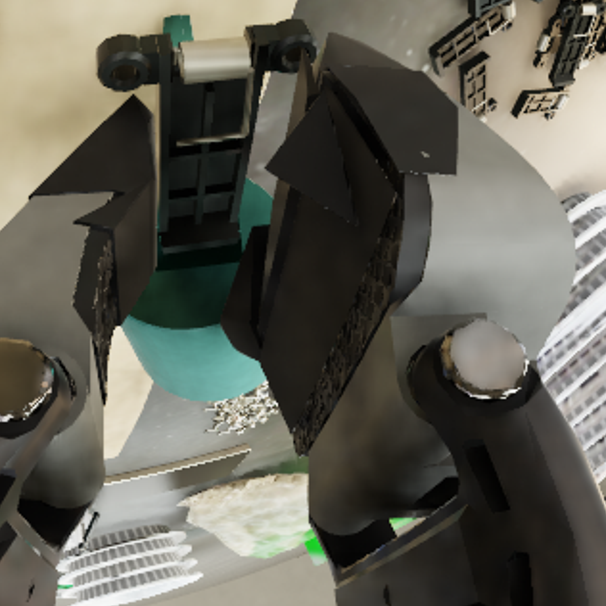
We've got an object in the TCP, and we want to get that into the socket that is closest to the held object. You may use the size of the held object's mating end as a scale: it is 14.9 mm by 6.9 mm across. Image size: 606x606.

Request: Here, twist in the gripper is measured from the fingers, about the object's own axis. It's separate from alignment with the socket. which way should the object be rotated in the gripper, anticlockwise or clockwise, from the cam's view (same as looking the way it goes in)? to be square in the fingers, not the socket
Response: clockwise

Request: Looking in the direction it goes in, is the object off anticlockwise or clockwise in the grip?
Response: anticlockwise

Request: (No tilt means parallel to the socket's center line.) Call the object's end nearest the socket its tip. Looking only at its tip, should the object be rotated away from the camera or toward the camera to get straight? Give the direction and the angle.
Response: Toward the camera, 6.3°

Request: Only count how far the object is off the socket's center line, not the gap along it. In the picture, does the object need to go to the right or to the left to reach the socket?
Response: It needs to go to the left.

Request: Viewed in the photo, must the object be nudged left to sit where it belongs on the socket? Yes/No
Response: Yes

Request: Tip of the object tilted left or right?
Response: Left

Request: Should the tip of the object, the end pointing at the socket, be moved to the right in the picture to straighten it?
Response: Yes

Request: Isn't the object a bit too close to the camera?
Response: Yes

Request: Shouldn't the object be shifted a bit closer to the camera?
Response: No

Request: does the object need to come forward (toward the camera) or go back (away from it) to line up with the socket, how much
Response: back, 1.1 mm

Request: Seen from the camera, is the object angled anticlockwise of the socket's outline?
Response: Yes

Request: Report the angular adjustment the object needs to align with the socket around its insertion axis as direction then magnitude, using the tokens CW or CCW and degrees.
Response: CW 7.4

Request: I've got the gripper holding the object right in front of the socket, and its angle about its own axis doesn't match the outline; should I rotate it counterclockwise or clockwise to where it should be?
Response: Rotate it 7.4° clockwise.
